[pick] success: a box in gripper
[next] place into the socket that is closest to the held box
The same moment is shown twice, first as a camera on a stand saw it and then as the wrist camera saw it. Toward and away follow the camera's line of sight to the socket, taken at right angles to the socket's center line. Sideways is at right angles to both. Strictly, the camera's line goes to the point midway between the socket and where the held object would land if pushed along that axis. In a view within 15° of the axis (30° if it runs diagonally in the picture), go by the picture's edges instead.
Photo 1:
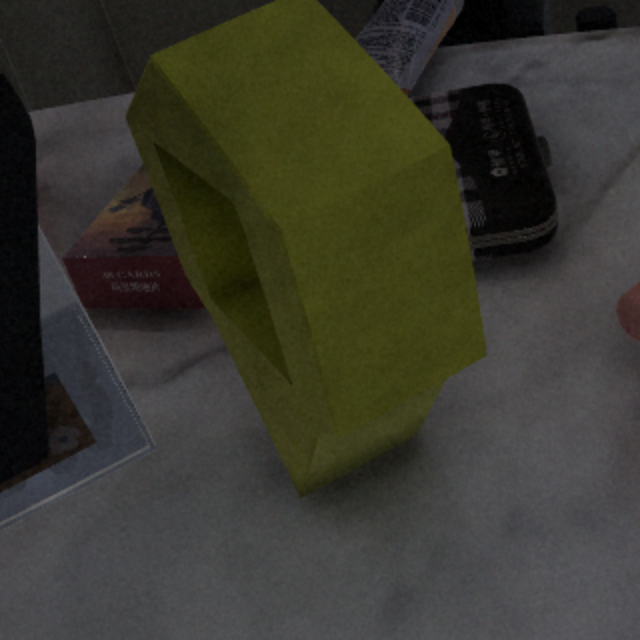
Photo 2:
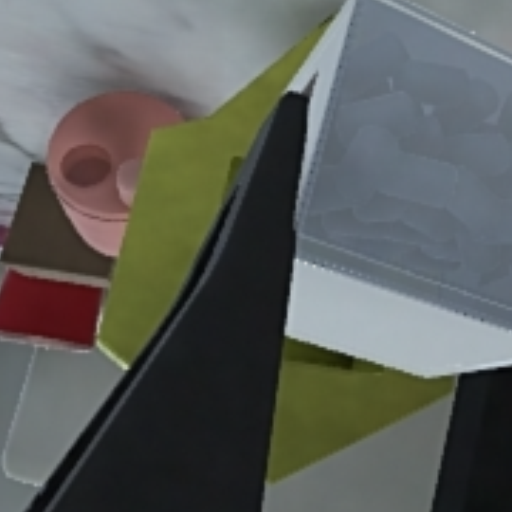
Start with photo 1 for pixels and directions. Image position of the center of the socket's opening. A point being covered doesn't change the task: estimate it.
(221, 258)
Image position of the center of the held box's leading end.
(91, 322)
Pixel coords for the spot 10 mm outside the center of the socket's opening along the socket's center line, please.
(180, 278)
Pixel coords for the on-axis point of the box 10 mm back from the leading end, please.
(49, 344)
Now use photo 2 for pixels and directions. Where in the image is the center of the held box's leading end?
(348, 238)
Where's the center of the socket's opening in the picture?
(306, 264)
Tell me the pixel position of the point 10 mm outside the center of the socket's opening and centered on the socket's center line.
(318, 256)
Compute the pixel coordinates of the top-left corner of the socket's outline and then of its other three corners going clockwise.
(231, 155), (403, 196), (383, 375), (190, 345)
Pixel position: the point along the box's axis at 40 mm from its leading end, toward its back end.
(457, 168)
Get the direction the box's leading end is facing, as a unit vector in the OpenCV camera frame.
[-0.41, 0.34, 0.85]
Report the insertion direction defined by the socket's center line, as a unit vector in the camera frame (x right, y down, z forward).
[-0.35, 0.29, 0.89]
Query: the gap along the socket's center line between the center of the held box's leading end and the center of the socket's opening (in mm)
31 mm
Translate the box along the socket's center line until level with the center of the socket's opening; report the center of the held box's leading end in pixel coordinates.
(305, 264)
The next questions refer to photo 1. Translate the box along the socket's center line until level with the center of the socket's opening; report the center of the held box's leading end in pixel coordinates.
(221, 258)
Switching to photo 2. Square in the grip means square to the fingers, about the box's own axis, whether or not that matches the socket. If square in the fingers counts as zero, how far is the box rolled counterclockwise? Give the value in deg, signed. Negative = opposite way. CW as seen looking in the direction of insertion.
-4
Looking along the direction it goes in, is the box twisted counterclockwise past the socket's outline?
No.
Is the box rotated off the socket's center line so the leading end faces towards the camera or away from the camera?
Towards
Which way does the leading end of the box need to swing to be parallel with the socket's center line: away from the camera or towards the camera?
Away
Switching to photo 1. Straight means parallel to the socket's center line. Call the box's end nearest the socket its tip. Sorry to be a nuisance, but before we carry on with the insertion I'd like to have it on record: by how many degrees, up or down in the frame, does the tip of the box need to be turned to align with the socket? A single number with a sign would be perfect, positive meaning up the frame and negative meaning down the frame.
-2°
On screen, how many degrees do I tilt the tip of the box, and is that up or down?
2°, down
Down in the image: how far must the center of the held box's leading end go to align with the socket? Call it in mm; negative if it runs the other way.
0
